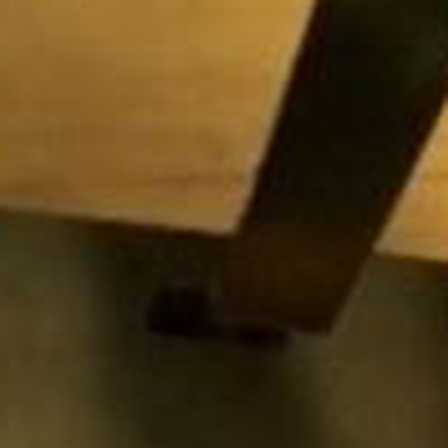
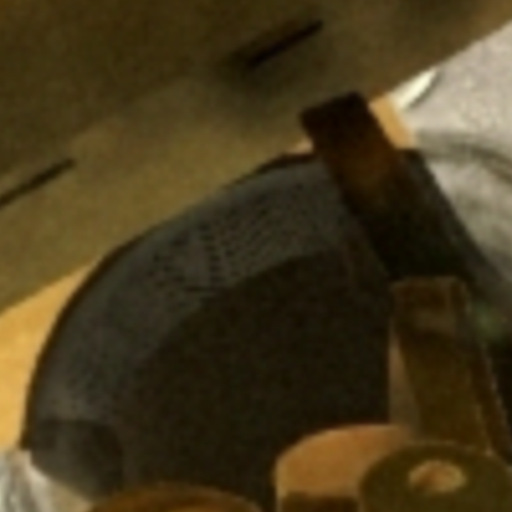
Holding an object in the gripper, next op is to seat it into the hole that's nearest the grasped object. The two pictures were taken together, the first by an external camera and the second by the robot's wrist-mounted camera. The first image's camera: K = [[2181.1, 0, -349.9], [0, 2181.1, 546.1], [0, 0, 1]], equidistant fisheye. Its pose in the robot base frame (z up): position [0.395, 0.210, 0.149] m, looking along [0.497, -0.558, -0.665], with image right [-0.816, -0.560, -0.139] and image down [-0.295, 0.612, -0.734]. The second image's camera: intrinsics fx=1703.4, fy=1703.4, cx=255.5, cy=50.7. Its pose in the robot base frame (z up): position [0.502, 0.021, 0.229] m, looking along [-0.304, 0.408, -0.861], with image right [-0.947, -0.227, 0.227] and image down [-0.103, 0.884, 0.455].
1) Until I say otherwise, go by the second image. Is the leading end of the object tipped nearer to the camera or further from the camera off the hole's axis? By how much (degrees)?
Further, 12°

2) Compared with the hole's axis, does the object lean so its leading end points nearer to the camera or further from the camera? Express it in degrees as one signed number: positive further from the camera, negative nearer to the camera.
12

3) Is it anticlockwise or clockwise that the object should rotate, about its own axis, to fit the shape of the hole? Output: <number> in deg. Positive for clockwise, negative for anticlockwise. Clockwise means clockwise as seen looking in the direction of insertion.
-6

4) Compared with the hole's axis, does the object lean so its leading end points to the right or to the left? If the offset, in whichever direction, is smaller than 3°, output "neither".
neither

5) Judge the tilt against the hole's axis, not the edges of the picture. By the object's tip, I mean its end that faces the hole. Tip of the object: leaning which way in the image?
Right

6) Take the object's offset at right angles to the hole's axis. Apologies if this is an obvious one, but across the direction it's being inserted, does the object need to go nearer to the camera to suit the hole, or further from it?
nearer

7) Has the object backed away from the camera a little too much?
Yes
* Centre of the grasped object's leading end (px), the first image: (267, 319)
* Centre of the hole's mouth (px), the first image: (220, 318)
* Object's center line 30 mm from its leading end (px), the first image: (385, 55)
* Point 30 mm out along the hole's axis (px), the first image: (373, 169)
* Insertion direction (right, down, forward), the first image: [-0.04, 0.17, 0.98]
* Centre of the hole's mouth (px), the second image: (284, 44)
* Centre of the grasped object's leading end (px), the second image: (327, 101)
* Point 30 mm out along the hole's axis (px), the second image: (430, 257)
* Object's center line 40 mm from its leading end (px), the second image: (505, 389)
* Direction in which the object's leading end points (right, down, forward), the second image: [-0.43, -0.72, 0.54]
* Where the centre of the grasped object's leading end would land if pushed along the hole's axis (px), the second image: (291, 48)
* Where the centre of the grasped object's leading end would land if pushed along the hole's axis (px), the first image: (232, 350)
